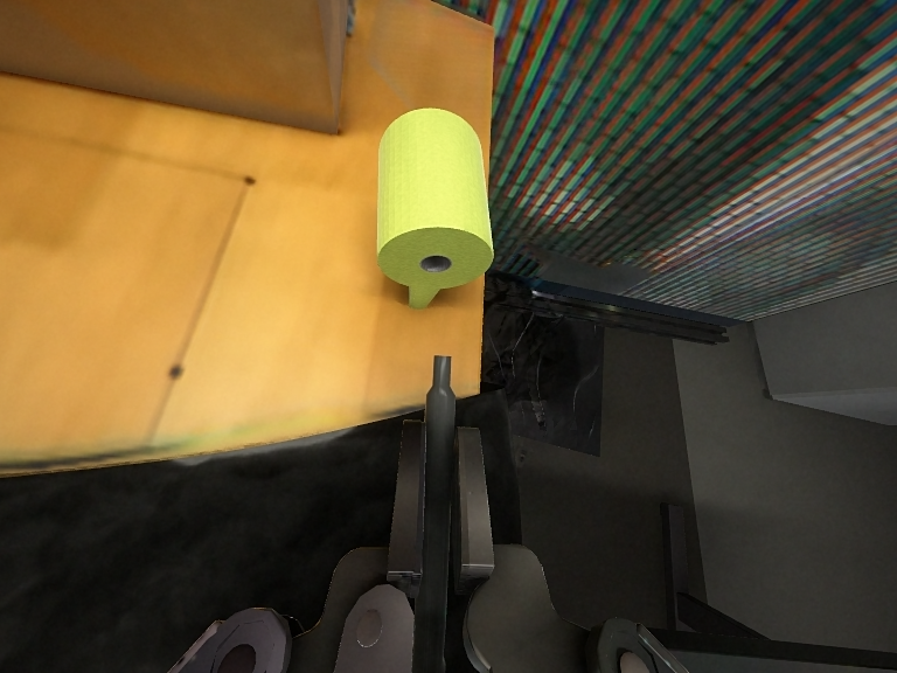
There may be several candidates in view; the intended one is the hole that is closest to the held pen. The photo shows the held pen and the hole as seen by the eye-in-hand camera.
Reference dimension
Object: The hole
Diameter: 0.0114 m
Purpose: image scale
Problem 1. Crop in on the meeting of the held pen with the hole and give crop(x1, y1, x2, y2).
crop(320, 250, 570, 500)
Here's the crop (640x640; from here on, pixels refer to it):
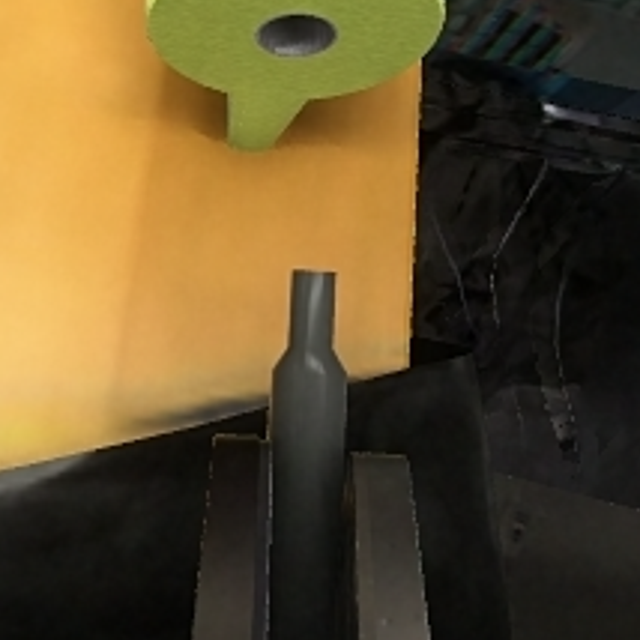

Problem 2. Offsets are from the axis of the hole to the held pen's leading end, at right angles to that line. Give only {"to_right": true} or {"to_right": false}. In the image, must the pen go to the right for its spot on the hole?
{"to_right": false}

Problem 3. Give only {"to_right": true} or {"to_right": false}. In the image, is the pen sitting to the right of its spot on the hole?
{"to_right": true}

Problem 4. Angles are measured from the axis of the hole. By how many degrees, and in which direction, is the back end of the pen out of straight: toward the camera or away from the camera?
11.1°, away from the camera

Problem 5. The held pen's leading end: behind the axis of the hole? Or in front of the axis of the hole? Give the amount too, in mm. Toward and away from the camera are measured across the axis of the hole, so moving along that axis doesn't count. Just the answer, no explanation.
2 mm in front

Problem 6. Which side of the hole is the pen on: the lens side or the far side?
the lens side

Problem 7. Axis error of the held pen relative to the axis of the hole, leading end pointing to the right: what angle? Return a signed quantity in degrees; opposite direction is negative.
5.7

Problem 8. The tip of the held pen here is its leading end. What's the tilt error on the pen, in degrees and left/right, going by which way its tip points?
5.7° right
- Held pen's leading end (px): [314, 271]
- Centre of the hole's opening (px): [296, 36]
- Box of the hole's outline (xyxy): [258, 14, 335, 55]
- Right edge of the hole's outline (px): [335, 34]
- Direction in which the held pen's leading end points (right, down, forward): [0.05, -0.99, 0.09]
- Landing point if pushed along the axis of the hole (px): [301, 27]
